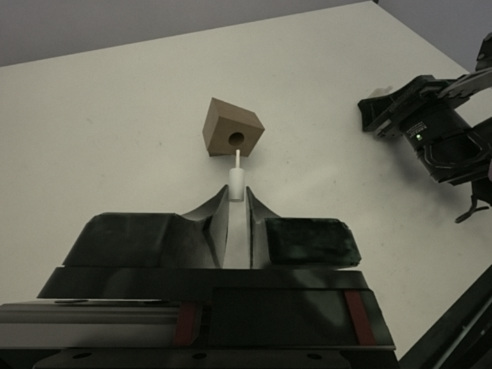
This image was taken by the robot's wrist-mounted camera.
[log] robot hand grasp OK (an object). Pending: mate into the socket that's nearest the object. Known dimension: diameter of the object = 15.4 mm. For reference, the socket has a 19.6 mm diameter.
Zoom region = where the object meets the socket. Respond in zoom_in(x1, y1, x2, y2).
zoom_in(190, 90, 290, 190)
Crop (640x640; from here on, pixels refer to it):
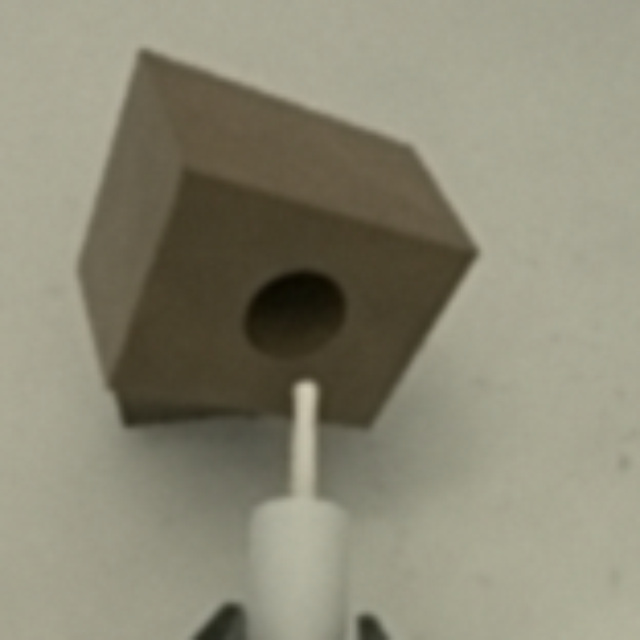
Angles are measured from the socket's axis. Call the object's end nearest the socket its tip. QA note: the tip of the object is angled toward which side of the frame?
Right
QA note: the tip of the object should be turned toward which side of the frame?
Left
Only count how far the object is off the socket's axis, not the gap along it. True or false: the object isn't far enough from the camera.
True
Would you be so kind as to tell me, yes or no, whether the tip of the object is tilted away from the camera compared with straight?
No
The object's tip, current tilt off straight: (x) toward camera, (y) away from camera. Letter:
x
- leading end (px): (306, 383)
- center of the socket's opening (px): (295, 316)
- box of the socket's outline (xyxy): [243, 270, 346, 359]
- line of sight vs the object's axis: 58 degrees
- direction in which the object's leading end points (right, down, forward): [0.01, -0.95, 0.31]
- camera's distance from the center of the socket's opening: 17.9 cm
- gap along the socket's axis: 21 mm
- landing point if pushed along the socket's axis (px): (274, 307)
